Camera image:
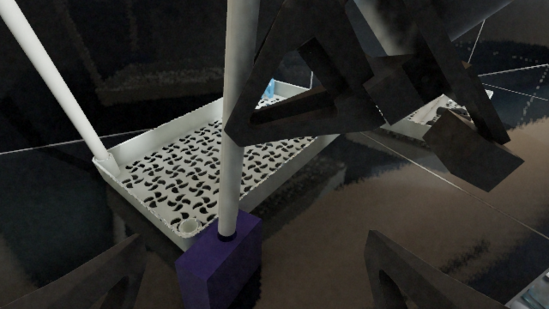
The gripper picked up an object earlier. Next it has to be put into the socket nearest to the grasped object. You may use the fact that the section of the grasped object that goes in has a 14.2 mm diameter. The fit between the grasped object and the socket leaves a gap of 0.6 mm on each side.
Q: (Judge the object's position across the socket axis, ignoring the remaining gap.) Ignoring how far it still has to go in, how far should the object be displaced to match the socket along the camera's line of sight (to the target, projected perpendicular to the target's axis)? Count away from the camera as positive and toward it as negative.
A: +3.8 mm
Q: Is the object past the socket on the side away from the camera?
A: No
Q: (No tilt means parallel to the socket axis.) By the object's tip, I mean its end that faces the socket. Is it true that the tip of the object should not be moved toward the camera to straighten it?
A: No
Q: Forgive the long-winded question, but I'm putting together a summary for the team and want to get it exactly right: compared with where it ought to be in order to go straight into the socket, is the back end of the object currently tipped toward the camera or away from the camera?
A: Toward
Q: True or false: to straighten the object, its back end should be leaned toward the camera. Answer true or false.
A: false
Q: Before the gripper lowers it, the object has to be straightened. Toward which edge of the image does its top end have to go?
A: Left
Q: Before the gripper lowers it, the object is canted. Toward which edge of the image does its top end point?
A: Right
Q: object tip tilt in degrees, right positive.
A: -6
